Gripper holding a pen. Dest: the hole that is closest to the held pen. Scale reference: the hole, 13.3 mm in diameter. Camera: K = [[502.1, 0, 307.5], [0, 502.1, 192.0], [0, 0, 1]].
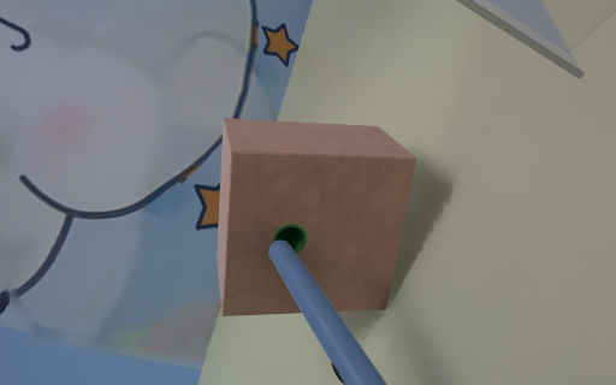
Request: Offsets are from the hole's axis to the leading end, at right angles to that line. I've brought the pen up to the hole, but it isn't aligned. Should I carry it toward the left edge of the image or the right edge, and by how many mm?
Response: The right edge, 7 mm

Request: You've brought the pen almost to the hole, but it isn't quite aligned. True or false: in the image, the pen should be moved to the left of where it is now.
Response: False

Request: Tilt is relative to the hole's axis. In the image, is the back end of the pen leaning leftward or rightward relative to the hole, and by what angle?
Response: Rightward, 11°

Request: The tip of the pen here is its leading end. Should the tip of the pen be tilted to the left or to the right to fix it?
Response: The tip should be tilted to the right.

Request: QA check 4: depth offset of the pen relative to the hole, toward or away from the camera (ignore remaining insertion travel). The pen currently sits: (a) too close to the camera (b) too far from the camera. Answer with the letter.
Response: a

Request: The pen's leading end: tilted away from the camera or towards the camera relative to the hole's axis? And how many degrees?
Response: Towards, 18 deg

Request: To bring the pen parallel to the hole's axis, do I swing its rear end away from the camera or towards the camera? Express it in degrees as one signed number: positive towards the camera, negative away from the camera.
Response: 18

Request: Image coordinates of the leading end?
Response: (277,246)

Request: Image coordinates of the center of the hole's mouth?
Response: (290,239)

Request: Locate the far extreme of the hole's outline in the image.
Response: (294,251)

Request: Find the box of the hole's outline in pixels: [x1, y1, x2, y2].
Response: [275, 226, 304, 252]

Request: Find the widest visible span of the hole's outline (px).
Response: 29 px

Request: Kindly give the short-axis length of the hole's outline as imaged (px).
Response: 25 px

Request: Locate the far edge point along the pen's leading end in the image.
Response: (279,253)

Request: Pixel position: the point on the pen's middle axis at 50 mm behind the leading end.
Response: (332,333)

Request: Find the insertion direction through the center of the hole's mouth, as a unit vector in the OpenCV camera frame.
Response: [-0.21, -0.39, 0.90]

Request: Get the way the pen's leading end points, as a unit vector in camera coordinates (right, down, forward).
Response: [-0.45, -0.56, 0.69]

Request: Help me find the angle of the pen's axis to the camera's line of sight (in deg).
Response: 49 deg

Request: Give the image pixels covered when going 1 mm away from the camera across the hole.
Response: 1.9

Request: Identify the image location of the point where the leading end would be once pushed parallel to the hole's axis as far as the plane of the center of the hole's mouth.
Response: (273,235)
